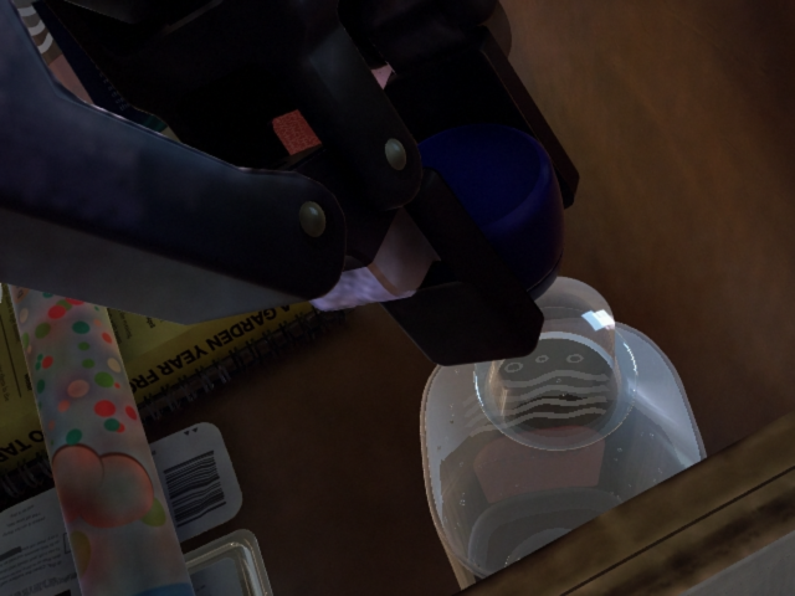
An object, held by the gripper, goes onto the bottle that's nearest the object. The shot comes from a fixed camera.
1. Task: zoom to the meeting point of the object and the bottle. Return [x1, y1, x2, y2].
[380, 70, 780, 470]
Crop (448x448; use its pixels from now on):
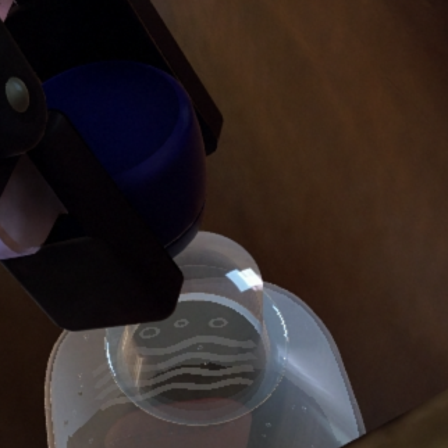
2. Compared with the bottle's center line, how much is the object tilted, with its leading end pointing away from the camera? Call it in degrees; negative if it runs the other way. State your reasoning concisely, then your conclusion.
If it were straight, the object would be seen about 38° from end-on
It's seen about 43° from end-on
Its top leans 43 - 38 = 5° further from the camera, so its leading end points nearer to the camera
So: -5
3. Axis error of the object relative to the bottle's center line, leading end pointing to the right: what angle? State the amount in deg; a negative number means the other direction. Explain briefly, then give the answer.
Leading end at [120, 214]
20 mm back along its center line: [95, 127]
If it were straight, that would be at [108, 132]
The difference has a component of 12.9 px to the left
At about 6.75 px/mm, that's 12.9 / 6.75 = 1.9 mm
Its top leans asin(1.9 / 20) = 5° that way, so its leading end points to the right
So: +5
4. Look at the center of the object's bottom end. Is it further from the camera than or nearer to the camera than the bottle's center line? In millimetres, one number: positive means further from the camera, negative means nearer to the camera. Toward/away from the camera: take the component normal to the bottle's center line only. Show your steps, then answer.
Leading end at [120, 214], bottle at [192, 285]
Gap along the axis ≈ 9.9 mm
Pushed straight on, it lands at [124, 248]
Its miss has a component of 42.8 px further from the camera
Scale that way ≈ 4.82 px/mm
Offset = 42.8 / 4.82 = 8.9 mm
So: +8.9
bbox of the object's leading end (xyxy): [36, 152, 207, 283]
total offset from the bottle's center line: 14.0 mm
